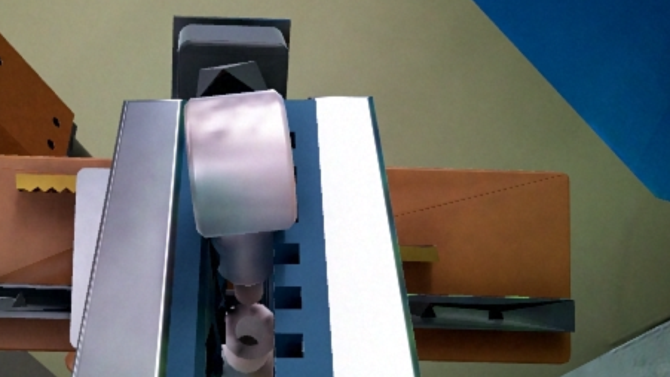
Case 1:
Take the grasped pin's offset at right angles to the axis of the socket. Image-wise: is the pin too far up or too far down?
Too far up
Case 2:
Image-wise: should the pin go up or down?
Down
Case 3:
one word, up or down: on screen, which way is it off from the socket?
up
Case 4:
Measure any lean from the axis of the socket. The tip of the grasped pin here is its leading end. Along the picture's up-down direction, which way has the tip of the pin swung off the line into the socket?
Downward
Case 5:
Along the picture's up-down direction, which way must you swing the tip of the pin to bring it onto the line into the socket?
Upward
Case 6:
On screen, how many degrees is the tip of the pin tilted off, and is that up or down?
6°, down
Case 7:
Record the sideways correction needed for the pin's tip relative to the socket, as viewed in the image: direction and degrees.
Left, 5°
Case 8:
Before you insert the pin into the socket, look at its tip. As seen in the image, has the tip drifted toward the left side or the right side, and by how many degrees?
The right side, 5 degrees
